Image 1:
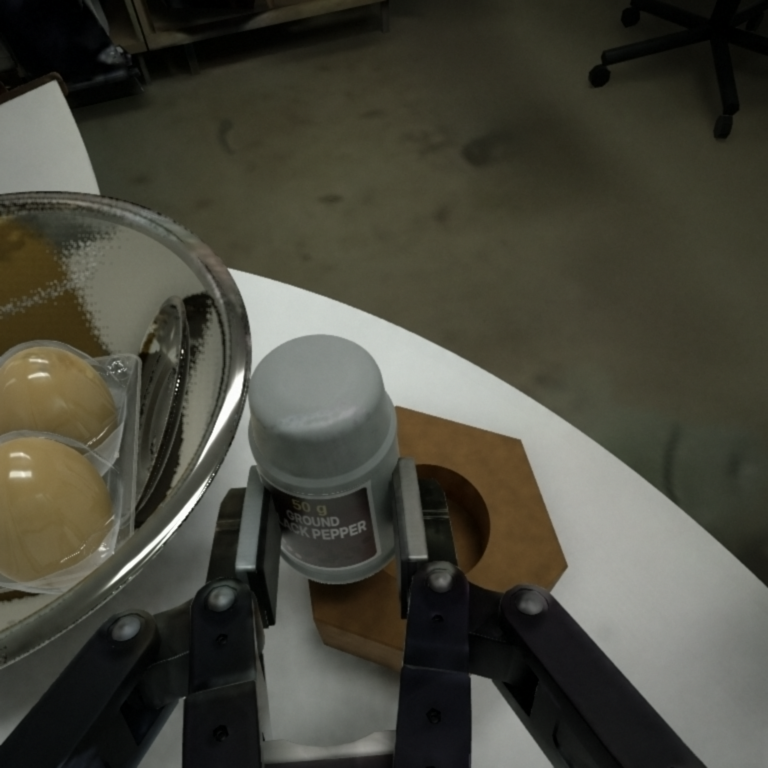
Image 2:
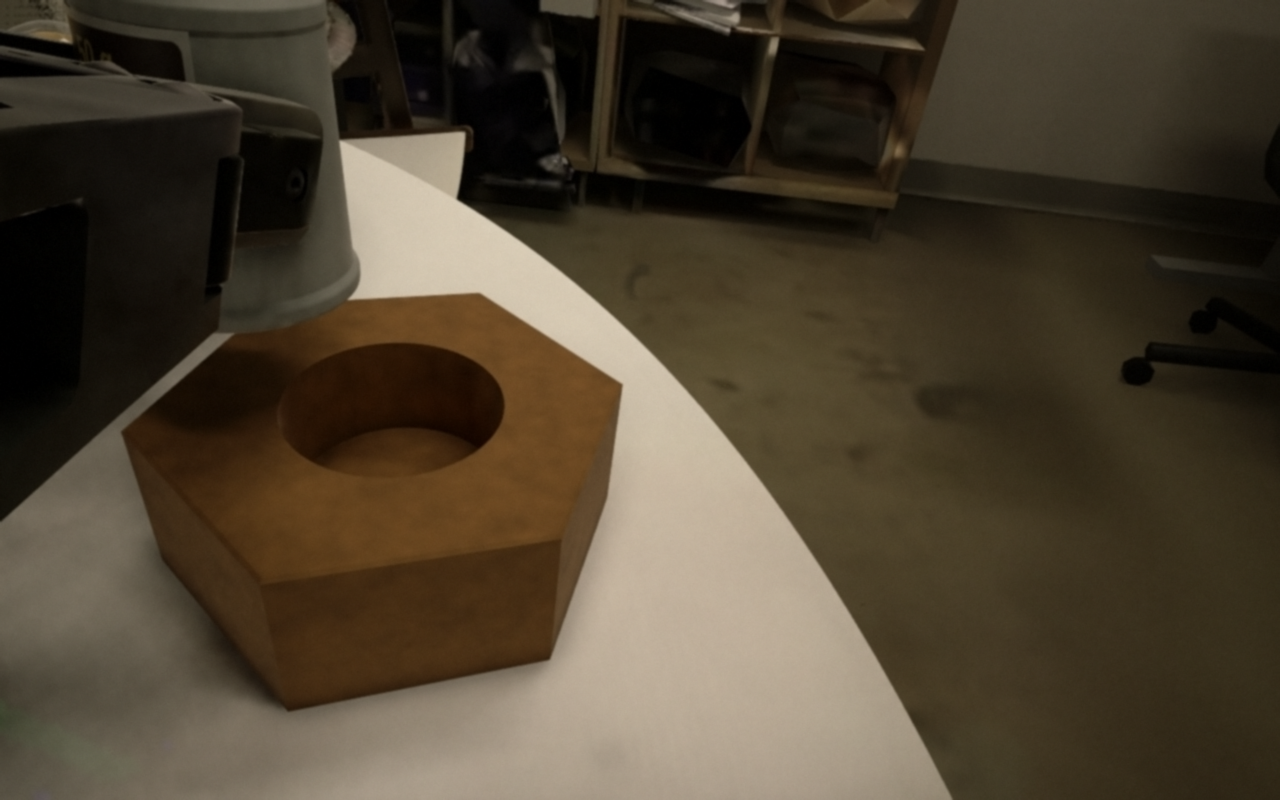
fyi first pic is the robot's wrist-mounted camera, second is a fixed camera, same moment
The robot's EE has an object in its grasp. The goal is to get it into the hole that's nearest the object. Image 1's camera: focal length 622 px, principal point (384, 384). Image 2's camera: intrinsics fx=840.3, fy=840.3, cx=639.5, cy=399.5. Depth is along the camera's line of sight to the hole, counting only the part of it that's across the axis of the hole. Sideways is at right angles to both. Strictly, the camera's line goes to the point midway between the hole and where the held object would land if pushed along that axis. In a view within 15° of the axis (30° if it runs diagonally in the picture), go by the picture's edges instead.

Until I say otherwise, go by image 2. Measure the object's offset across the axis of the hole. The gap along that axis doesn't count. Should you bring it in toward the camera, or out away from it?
In toward the camera
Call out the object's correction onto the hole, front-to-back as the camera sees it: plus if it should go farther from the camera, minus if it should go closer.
-13.7 mm
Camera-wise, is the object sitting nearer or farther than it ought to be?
farther
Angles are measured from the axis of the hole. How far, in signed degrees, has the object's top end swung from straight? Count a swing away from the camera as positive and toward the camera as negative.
+4°
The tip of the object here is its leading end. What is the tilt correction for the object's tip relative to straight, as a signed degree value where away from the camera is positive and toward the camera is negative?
+4°
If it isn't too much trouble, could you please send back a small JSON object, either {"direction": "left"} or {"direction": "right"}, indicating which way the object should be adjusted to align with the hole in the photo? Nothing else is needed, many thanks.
{"direction": "right"}
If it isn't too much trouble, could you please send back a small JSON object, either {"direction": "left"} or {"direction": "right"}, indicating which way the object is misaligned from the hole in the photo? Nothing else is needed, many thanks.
{"direction": "left"}
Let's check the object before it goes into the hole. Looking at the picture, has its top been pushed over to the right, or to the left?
Right
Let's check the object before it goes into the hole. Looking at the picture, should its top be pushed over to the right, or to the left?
Left
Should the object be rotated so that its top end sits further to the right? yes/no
no
